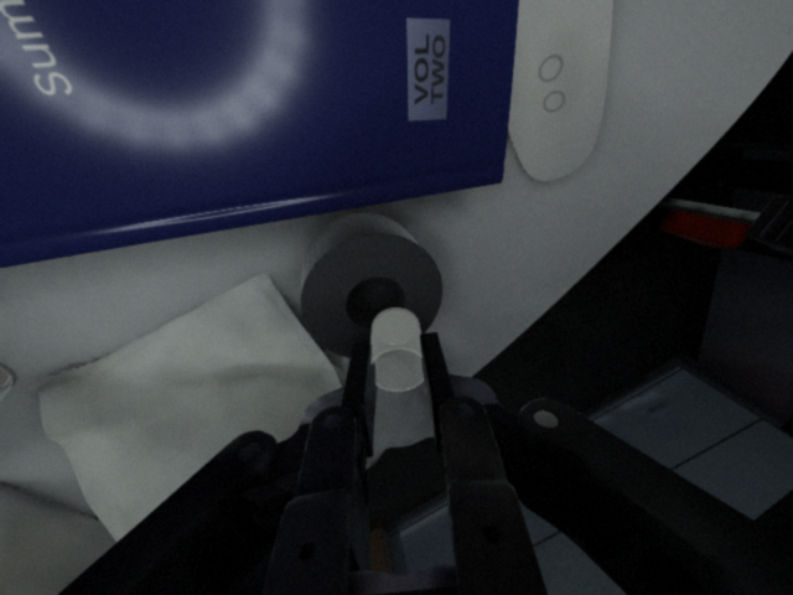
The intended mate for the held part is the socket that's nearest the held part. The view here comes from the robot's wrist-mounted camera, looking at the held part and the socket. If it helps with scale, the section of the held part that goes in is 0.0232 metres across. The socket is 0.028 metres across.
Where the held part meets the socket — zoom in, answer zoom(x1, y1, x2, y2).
zoom(330, 230, 490, 390)
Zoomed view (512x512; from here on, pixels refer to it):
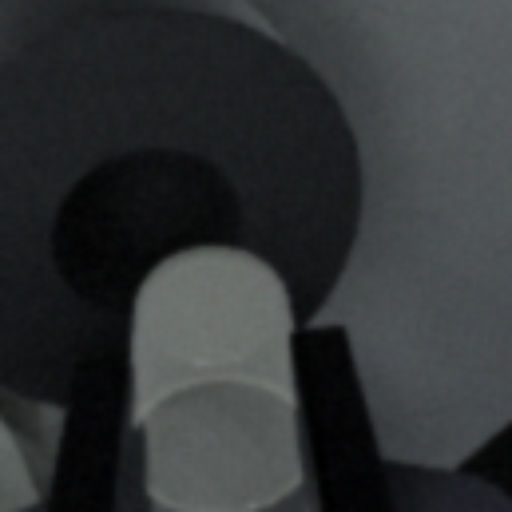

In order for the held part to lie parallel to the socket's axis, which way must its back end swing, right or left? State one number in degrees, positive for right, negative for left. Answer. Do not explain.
12

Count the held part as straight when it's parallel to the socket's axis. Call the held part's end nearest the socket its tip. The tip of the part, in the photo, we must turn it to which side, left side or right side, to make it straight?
left

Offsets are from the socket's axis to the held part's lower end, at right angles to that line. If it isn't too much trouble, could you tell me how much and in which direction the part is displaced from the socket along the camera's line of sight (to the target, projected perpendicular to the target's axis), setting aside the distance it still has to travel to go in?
12.6 mm away from the camera

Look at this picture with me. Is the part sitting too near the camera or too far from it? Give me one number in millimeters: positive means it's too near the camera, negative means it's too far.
-12.6 mm

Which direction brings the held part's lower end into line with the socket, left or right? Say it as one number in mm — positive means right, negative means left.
-4.4

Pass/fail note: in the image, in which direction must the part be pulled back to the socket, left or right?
Left

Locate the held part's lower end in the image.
(211, 307)

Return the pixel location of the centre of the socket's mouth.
(148, 235)

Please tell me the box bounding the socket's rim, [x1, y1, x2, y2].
[52, 148, 240, 314]

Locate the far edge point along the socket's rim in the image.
(179, 306)

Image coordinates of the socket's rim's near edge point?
(114, 156)

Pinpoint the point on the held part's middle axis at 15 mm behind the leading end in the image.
(215, 374)

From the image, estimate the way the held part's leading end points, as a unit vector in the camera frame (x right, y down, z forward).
[-0.04, -0.51, 0.86]

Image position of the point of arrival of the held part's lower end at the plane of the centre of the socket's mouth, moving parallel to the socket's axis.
(202, 287)

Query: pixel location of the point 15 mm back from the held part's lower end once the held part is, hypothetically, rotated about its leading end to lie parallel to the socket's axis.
(239, 370)

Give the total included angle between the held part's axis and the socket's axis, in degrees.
13
